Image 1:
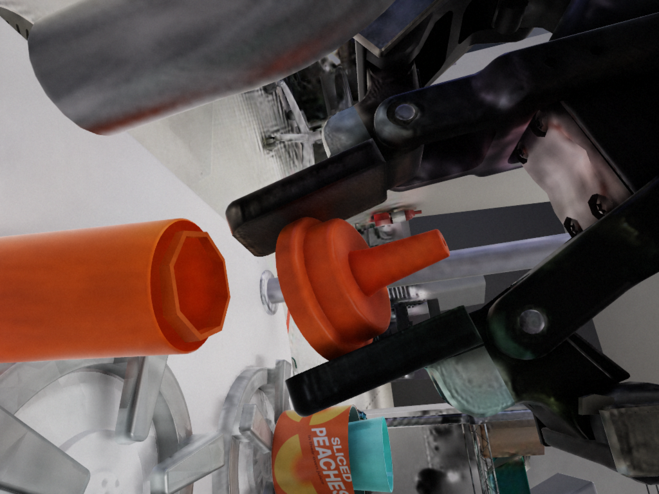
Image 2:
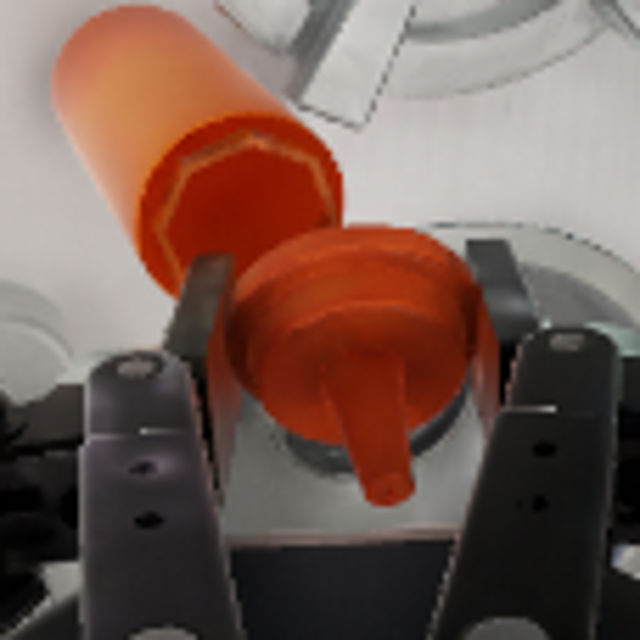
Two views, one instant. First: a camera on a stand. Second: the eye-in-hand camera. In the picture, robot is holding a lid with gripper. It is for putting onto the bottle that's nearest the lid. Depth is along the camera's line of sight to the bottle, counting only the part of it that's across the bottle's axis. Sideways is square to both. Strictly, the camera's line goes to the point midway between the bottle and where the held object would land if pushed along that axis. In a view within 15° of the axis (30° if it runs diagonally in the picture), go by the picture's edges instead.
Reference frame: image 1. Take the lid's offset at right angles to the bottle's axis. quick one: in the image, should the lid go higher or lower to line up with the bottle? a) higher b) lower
a
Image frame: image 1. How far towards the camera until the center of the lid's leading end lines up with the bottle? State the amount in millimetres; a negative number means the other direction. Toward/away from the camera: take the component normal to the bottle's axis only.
-2.7
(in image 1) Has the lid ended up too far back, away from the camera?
No
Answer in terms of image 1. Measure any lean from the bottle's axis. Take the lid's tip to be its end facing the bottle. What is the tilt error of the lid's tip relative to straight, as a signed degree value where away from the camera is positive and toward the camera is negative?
+14°
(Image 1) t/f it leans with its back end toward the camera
true
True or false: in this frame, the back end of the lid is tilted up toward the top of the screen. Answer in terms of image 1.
True
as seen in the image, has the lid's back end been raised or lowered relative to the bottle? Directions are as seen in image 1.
it's been raised.
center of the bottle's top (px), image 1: (204, 283)
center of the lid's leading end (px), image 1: (319, 291)
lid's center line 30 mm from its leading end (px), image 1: (436, 236)
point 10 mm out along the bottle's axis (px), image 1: (240, 278)
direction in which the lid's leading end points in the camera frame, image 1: [-0.82, 0.43, 0.38]
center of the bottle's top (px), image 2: (250, 224)
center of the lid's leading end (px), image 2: (352, 315)
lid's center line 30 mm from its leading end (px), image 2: (374, 491)
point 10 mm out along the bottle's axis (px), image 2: (266, 251)
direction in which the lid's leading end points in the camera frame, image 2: [-0.09, -0.59, 0.80]
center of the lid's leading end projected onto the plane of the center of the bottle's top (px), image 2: (291, 224)
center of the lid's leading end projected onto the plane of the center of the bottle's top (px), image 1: (201, 308)
